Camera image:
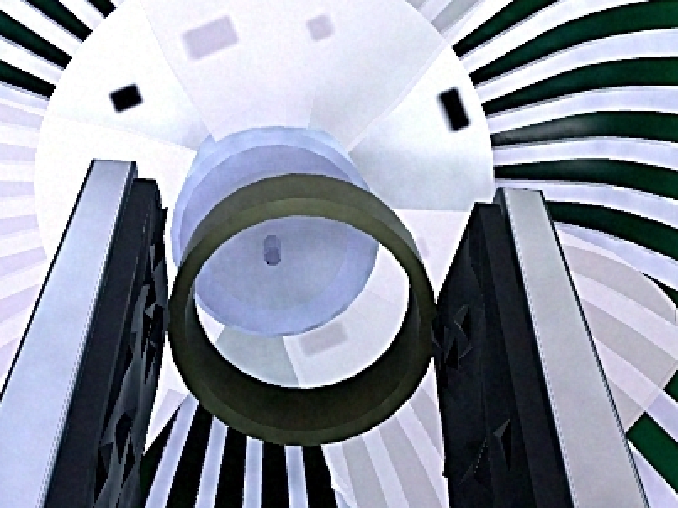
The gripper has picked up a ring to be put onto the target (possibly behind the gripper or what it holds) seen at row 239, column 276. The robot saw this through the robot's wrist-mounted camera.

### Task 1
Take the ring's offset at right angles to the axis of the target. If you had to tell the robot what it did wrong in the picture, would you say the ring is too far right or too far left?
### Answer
I'd say it's too far right.

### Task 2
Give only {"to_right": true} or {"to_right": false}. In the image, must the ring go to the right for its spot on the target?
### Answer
{"to_right": false}

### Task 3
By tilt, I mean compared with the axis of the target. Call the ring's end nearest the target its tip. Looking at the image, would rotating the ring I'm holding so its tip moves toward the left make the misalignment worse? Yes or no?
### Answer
No

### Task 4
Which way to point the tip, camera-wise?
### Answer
Away from the camera.
